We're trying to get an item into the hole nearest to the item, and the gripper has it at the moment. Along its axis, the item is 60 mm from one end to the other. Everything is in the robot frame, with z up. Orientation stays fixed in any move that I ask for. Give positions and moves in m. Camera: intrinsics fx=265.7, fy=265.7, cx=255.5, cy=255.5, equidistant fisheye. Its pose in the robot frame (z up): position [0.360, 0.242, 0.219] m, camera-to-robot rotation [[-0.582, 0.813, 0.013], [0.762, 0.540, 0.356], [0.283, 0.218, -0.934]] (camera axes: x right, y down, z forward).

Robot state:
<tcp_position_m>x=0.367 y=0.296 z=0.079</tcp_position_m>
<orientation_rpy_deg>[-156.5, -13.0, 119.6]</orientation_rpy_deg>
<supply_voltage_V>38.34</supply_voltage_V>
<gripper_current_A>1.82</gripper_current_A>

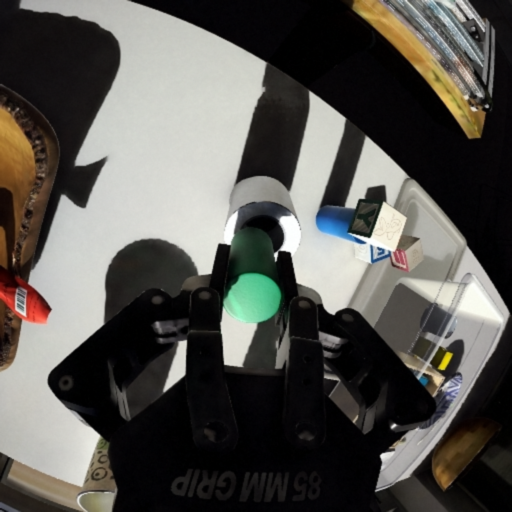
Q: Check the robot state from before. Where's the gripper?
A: x=0.367 y=0.296 z=0.079
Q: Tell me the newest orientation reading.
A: [-156.5, -13.0, 119.6]
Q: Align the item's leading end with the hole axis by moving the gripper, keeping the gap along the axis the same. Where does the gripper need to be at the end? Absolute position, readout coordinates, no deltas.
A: x=0.359 y=0.299 z=0.083
